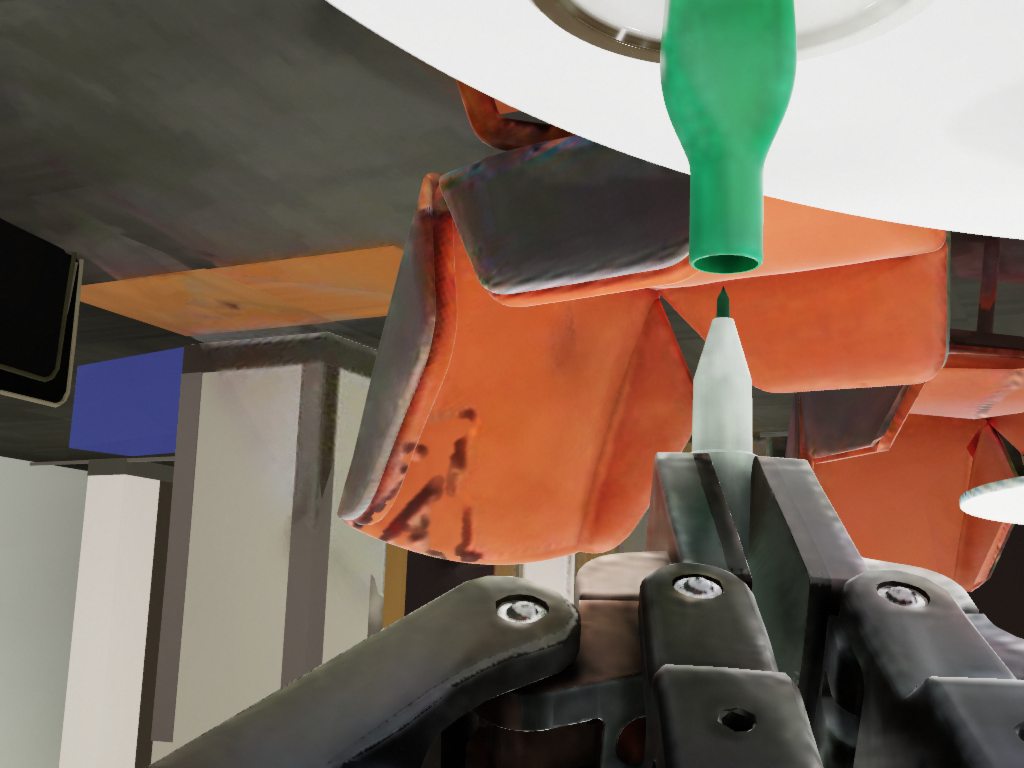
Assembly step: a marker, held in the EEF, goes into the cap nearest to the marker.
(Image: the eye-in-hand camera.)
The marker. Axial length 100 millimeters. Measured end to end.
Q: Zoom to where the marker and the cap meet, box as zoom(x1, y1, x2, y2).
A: zoom(560, 170, 870, 480)
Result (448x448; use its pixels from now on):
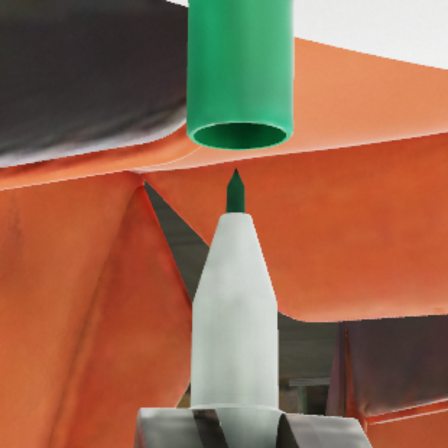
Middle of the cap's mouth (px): [239, 136]
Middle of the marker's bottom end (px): [235, 167]
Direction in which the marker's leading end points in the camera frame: [0.04, -0.98, 0.18]
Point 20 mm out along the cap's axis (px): [238, 328]
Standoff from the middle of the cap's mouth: 4 mm
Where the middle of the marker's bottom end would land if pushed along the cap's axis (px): [236, 130]
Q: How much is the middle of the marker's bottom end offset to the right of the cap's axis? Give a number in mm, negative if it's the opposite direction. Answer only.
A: 0
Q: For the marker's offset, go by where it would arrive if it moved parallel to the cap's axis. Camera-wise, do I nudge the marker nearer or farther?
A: farther
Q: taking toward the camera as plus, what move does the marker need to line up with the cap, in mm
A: -2 mm
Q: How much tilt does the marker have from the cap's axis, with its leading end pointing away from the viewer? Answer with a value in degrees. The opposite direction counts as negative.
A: -1
